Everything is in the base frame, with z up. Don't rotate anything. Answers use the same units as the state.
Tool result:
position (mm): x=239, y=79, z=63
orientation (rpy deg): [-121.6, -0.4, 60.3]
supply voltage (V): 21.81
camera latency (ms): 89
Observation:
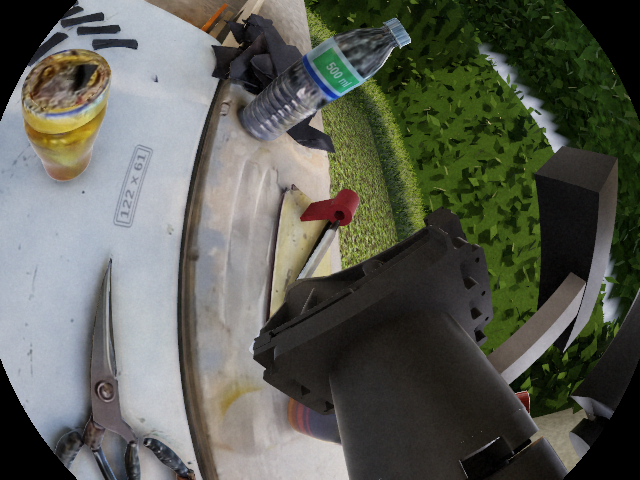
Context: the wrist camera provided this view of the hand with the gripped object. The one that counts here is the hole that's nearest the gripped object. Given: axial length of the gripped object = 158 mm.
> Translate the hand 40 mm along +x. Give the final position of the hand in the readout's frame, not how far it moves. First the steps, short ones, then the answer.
Now at x=239, y=79, z=63
Move by x=40, y=0, z=0
x: 239 + 40 = 279
y: 79 + 0 = 79
z: 63 + 0 = 63
So: x=279, y=79, z=63
